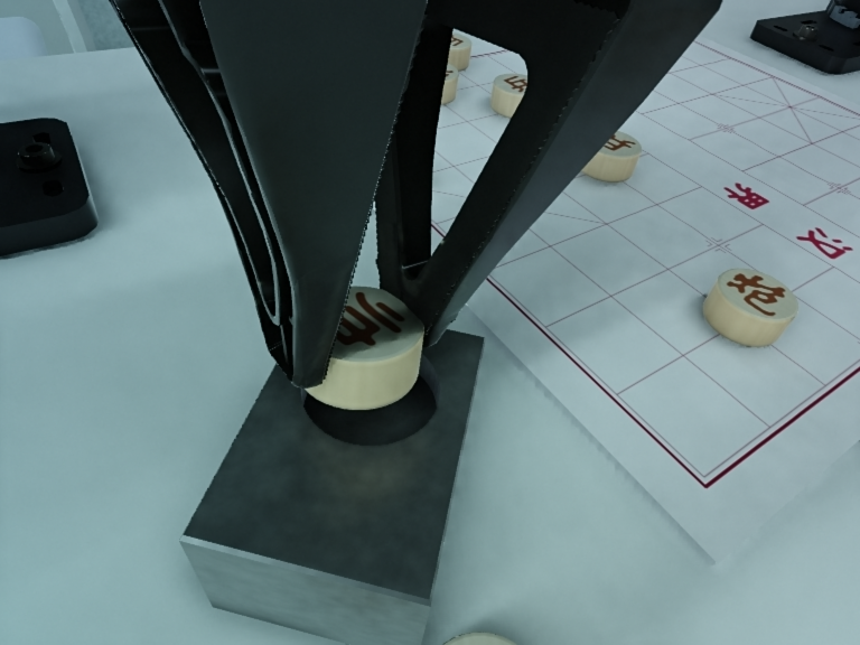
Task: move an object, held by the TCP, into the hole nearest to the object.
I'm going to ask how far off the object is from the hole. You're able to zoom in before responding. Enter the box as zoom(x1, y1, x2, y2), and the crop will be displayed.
zoom(240, 260, 500, 520)
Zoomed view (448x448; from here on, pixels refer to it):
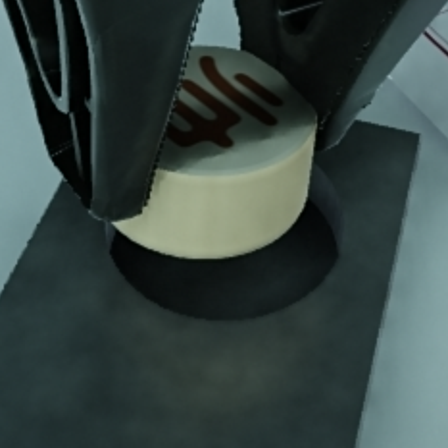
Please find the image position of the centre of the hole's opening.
(226, 218)
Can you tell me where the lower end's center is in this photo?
(202, 188)
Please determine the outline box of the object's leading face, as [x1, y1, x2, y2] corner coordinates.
[96, 124, 306, 262]
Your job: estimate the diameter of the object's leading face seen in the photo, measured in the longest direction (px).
210
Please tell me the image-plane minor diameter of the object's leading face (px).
138
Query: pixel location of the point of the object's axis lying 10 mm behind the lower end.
(206, 121)
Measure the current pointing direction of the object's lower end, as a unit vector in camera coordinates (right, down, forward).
[-0.11, 0.80, 0.59]
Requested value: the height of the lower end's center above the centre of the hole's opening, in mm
5.1
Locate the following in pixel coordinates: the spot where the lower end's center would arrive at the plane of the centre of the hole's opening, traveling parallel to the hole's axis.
(202, 215)
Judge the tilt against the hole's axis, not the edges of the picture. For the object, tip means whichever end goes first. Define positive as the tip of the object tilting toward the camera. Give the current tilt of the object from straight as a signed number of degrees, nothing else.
9.1
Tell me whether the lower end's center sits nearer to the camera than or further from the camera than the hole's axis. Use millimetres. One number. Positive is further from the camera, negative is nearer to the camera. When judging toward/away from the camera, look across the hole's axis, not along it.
0.4
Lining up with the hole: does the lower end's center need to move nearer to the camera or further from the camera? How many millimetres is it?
0.4 mm nearer
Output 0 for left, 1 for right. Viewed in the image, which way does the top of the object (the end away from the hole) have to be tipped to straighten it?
0
